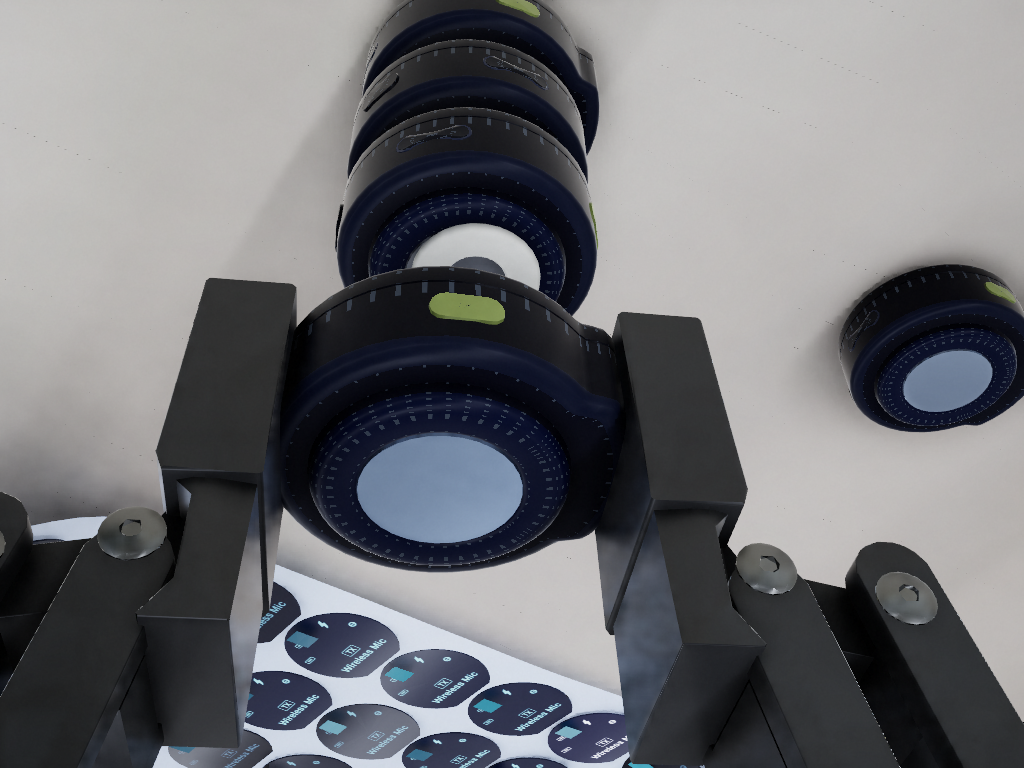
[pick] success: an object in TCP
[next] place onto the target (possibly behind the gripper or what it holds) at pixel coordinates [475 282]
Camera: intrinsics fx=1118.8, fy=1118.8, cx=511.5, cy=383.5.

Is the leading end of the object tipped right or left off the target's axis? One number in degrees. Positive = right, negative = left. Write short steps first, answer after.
Leading end at (451, 390)
10 mm back along its center line: (451, 473)
If it were straight, that would be at (449, 473)
The difference has a component of 1.9 px right
At about 11.83 px/mm, that's 1.9 / 11.83 = 0.2 mm
Its rear end leans asin(0.2 / 10) = 1° that way, so its leading end points left
Answer: -1

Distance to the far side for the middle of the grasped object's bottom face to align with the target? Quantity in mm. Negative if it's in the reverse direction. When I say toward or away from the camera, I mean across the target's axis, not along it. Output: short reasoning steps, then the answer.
Leading end at (451, 390), target at (475, 282)
Gap along the axis ≈ 22.8 mm
Pushed straight on, it lands at (455, 237)
Its miss has a component of 44.8 px to the near side
Scale that way ≈ 7.33 px/mm
Offset = 44.8 / 7.33 = 6.1 mm
Answer: 6.1

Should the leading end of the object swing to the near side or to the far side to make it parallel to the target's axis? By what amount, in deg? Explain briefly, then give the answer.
If it were straight, the object would be seen about 45° from end-on
It's seen about 45° from end-on
Its rear end leans 45 - 45 = 0°
Answer: 0 deg

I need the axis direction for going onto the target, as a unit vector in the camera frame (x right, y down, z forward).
[-0.02, -0.70, 0.71]
